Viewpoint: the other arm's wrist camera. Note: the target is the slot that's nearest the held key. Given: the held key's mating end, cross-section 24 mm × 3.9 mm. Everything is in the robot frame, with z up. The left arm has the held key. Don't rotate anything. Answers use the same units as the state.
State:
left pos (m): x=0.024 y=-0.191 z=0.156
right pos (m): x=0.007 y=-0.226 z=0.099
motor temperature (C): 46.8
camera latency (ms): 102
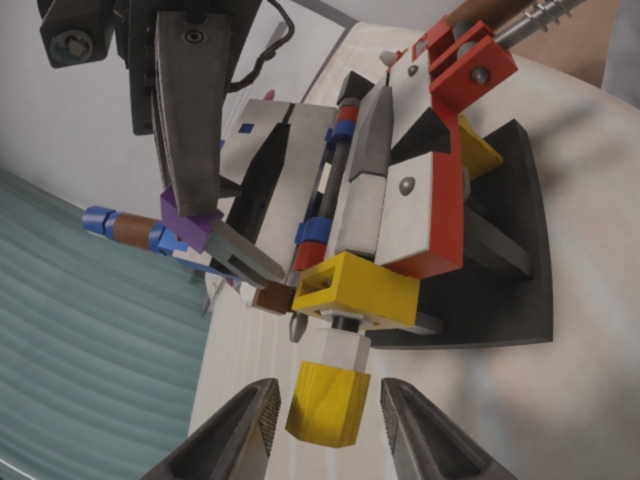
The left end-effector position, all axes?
x=0.024 y=-0.191 z=0.156

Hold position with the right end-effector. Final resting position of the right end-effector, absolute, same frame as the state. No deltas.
x=0.007 y=-0.226 z=0.099
